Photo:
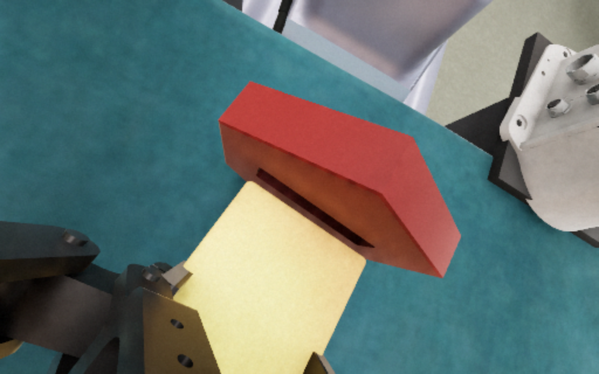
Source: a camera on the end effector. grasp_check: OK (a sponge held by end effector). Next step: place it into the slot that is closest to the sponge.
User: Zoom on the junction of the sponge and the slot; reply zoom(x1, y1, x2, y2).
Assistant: zoom(130, 54, 450, 374)
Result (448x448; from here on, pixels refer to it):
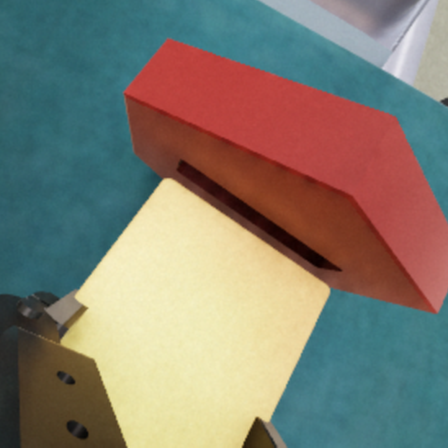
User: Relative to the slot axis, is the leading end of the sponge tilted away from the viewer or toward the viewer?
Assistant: away
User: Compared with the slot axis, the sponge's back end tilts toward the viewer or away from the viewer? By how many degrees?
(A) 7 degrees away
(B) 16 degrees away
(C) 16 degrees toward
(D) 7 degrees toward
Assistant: D
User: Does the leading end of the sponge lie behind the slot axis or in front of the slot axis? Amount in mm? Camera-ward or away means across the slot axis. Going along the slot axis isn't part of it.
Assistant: Can't tell exactly from this view: somewhere between 8.0 mm in front and 4.0 mm behind. A closer look or another angle would help.
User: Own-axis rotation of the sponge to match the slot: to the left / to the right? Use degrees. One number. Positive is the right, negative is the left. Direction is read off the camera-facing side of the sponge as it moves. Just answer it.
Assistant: 0
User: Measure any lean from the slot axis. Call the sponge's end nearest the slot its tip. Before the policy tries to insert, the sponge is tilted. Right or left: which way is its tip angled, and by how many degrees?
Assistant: Left, 2 degrees
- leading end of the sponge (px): (243, 236)
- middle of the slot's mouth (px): (256, 218)
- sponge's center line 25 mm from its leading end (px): (206, 300)
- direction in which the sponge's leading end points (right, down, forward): [0.49, -0.78, 0.38]
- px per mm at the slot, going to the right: 2.8
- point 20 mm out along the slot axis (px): (226, 266)
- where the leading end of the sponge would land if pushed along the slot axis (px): (255, 217)
